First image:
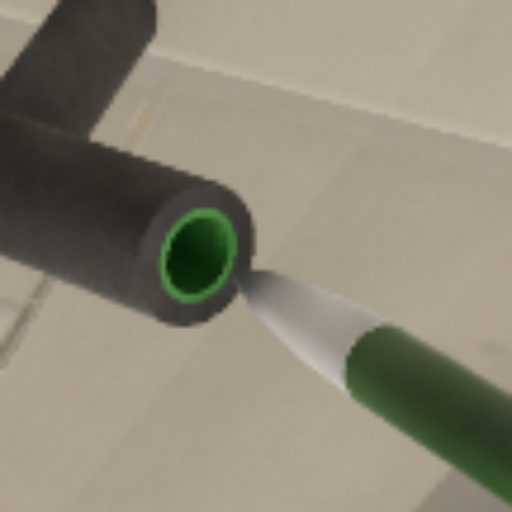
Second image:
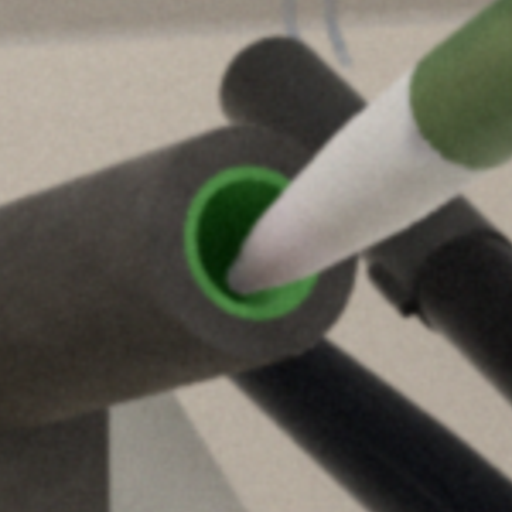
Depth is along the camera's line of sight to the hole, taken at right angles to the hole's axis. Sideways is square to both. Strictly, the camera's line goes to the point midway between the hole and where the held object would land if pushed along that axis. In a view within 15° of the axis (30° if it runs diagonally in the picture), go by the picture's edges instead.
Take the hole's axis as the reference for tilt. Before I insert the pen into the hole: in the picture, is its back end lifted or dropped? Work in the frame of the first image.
Dropped

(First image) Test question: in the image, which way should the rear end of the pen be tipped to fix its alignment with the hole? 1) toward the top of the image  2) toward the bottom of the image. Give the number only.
1

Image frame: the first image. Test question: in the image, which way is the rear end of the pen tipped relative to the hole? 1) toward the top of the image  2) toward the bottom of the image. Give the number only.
2

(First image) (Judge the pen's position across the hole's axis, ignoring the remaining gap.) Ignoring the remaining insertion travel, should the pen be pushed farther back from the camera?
No.

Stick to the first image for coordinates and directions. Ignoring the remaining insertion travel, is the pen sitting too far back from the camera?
Yes.

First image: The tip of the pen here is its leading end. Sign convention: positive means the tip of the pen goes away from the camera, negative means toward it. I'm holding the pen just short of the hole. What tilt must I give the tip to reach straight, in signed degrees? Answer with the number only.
-11
